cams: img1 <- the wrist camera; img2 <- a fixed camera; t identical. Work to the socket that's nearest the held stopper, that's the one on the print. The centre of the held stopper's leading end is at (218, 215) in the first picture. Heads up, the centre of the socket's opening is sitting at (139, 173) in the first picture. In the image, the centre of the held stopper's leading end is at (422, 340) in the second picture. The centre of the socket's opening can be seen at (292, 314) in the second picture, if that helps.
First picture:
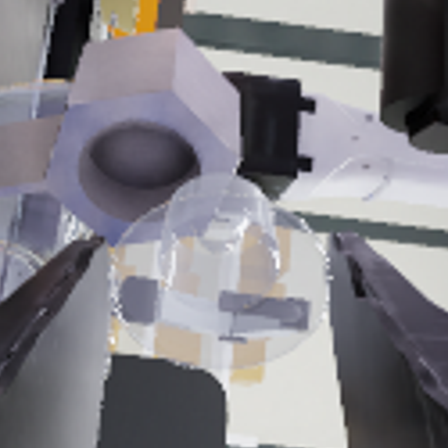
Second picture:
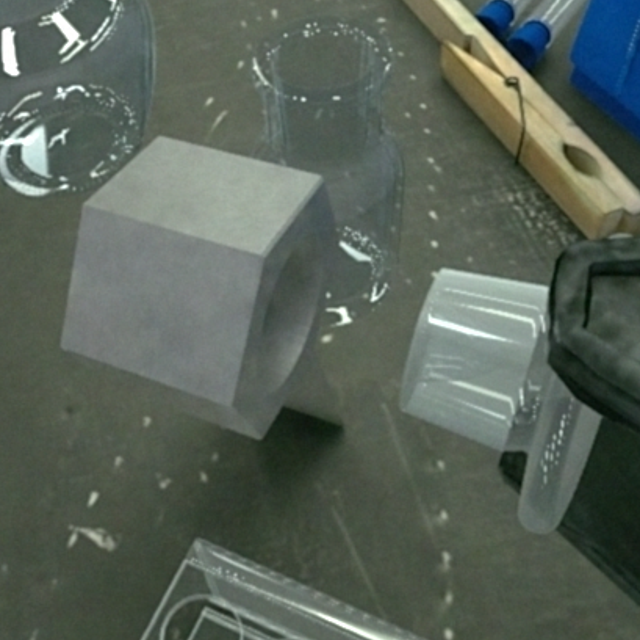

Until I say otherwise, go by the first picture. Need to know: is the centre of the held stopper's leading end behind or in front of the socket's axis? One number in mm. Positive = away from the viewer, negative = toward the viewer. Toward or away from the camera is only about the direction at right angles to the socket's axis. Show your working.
The first picture: leading end at (218, 215), socket at (139, 173)
The second picture: leading end at (422, 340), socket at (292, 314)
Let g be the gap along the axis, d the offset away from the first picture's camera, and s the offset to the right in the first picture
s ≈ 17.0 mm
In the first picture it looks 5.9 mm out along the axis: 0.56 g + 0.82 d - 0.07 s = 5.9
In the second picture it looks 17.9 mm out along the axis: 0.96 g + 0.15 d - 0.24 s = 17.9
Solving: g = 24.1 mm, d = -7.8 mm
So: -7.8
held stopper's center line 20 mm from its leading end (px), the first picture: (219, 285)
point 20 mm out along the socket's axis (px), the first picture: (131, 228)
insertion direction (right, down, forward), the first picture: [0.05, -0.54, 0.84]
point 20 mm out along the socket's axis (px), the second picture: (407, 350)
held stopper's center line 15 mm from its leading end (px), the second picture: (535, 372)
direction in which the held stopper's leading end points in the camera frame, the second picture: [-0.91, -0.28, 0.32]
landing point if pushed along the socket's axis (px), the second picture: (261, 291)
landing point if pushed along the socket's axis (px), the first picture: (218, 148)
